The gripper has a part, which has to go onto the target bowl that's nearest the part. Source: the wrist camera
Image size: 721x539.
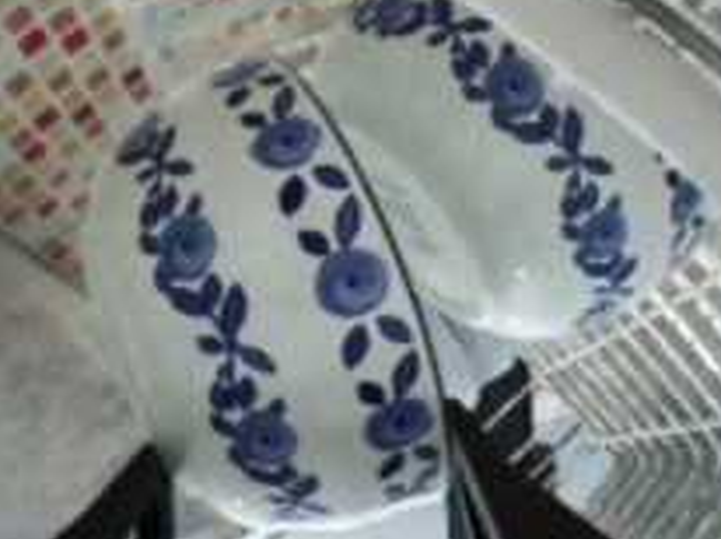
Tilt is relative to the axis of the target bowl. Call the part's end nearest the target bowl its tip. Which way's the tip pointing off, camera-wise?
Away from the camera.

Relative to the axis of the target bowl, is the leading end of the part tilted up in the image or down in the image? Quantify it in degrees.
Down, 17°

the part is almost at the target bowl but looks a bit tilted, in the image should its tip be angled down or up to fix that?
its tip should be angled up.

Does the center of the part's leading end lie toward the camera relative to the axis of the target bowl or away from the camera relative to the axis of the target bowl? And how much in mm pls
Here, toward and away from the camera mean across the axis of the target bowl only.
Unclear from this view: probably between 6.0 mm toward and 11.0 mm away. I'd look again from closer, or from another side.
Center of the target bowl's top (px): (397, 226)
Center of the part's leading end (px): (334, 279)
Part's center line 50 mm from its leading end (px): (190, 338)
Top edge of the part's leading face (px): (247, 73)
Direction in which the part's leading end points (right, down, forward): [0.91, -0.37, 0.18]
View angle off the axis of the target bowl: 74°
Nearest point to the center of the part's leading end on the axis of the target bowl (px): (333, 278)
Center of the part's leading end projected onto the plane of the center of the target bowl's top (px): (399, 227)
